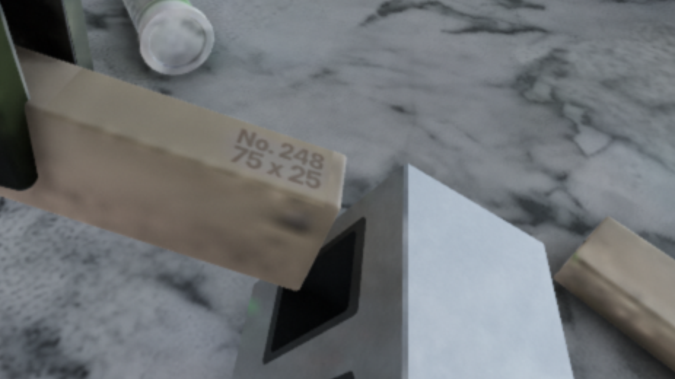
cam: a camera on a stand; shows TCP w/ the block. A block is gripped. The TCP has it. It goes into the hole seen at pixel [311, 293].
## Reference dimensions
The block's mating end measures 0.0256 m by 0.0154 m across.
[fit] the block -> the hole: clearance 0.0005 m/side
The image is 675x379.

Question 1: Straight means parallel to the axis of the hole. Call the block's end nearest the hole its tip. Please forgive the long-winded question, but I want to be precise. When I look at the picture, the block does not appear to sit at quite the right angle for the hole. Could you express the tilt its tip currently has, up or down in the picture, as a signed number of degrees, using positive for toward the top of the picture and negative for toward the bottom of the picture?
+8°

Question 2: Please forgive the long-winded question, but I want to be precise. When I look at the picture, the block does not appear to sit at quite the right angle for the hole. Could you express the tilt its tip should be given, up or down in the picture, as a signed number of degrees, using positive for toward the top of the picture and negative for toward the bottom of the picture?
-8°

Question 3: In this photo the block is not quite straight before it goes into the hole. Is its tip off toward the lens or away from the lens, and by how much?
Toward the lens, 14°

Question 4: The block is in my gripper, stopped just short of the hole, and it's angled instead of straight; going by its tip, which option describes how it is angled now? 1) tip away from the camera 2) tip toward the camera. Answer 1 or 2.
2

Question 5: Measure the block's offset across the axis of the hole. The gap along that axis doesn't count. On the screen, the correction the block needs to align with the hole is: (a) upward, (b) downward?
(b) downward
